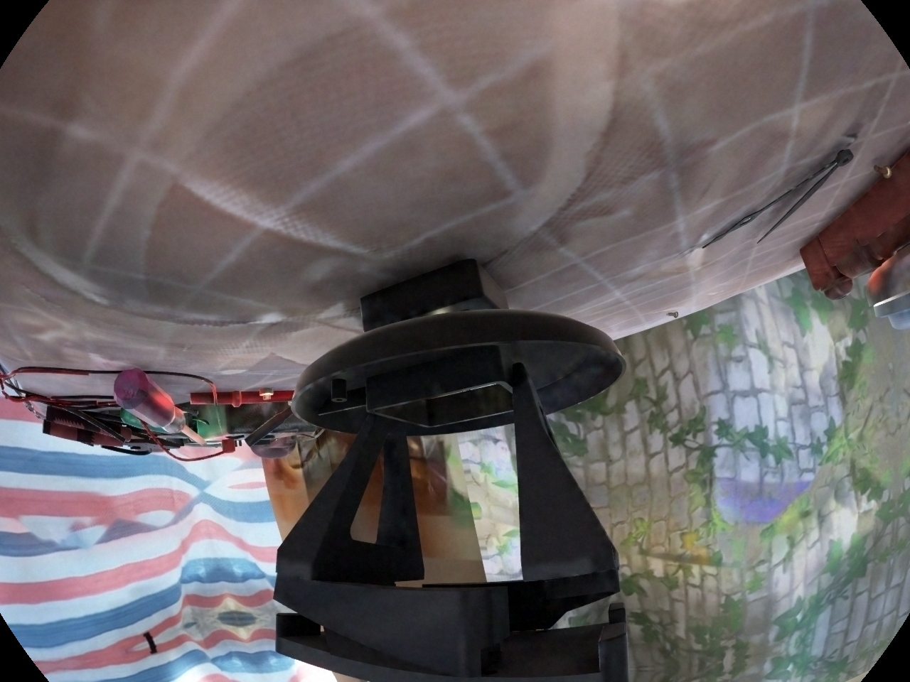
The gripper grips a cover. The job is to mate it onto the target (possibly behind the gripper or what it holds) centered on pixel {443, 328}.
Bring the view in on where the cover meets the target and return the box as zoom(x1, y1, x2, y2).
zoom(180, 60, 670, 550)
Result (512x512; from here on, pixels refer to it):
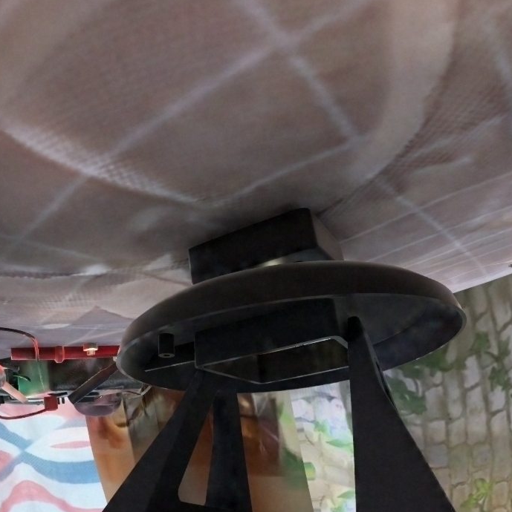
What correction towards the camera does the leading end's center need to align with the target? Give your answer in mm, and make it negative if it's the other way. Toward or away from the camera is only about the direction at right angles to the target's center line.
13
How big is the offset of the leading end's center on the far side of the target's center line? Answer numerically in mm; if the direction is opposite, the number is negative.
13
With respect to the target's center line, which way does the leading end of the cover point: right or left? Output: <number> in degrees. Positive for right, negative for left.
4
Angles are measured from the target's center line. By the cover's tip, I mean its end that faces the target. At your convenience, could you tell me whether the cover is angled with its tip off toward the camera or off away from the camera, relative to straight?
Away
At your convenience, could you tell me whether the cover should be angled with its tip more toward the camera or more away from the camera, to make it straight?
Toward
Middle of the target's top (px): (276, 280)
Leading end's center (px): (284, 331)
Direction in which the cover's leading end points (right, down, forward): [-0.12, -0.91, 0.39]
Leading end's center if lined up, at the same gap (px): (284, 325)
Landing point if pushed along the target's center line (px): (276, 289)
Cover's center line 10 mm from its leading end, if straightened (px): (289, 356)
